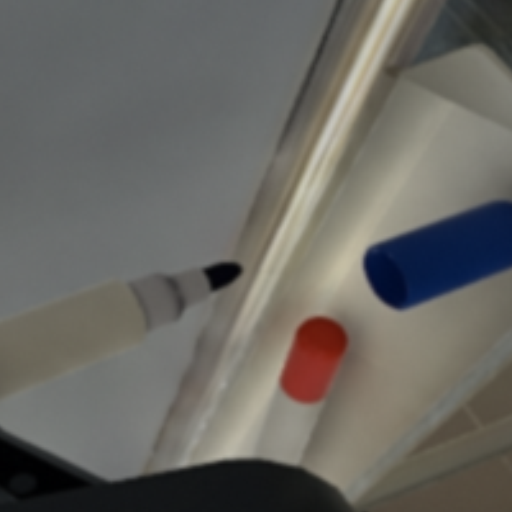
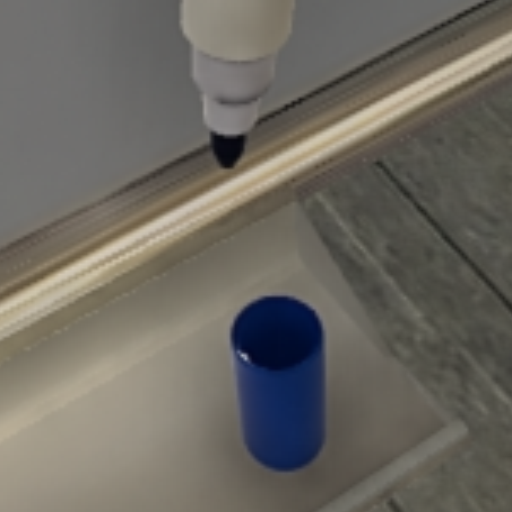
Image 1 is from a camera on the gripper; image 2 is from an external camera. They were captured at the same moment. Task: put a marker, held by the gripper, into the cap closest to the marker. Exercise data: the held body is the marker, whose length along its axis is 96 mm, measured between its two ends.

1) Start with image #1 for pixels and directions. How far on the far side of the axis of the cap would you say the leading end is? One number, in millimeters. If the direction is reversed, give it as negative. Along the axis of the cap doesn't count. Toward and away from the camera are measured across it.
+2.3

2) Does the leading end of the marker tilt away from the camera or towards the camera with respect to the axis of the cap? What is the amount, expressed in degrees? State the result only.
away, 6°

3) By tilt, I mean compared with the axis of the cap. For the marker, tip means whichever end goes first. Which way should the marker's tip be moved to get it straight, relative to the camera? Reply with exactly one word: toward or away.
toward

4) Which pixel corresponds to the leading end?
(240, 267)

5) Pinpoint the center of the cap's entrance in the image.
(385, 278)

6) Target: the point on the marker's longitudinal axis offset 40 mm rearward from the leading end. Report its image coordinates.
(10, 355)

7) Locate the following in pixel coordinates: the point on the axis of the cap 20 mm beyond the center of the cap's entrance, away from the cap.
(268, 326)

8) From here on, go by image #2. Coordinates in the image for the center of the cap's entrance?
(276, 333)

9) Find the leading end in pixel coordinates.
(226, 165)

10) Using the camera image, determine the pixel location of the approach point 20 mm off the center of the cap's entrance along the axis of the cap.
(271, 223)

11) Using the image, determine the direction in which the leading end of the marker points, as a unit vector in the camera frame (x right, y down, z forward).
[-0.03, 0.78, 0.63]

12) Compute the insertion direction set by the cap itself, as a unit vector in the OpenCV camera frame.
[0.08, 0.75, 0.65]

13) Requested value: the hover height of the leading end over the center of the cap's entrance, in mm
18.8 mm

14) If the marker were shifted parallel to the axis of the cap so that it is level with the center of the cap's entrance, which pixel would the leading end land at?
(235, 268)

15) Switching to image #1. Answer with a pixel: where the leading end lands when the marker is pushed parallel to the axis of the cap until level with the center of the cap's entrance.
(347, 224)
